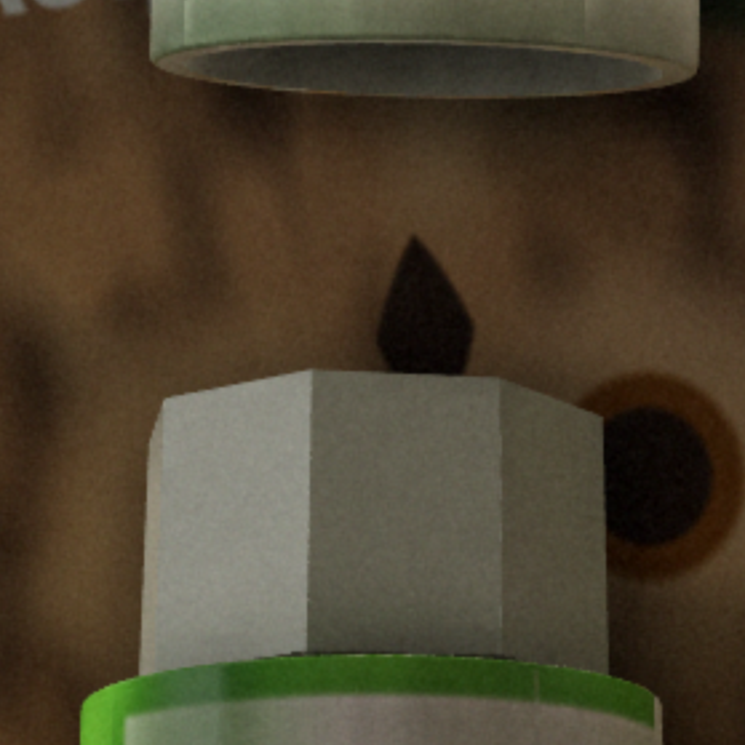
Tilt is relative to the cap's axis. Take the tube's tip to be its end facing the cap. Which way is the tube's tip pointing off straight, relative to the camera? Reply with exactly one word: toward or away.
away
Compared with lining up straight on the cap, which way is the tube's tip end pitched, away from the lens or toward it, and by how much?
Away from the lens, 14.6°
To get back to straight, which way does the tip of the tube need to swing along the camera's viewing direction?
Toward the camera
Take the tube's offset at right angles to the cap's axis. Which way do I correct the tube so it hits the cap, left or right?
right
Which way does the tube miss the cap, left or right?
left
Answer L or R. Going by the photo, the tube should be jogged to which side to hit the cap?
R
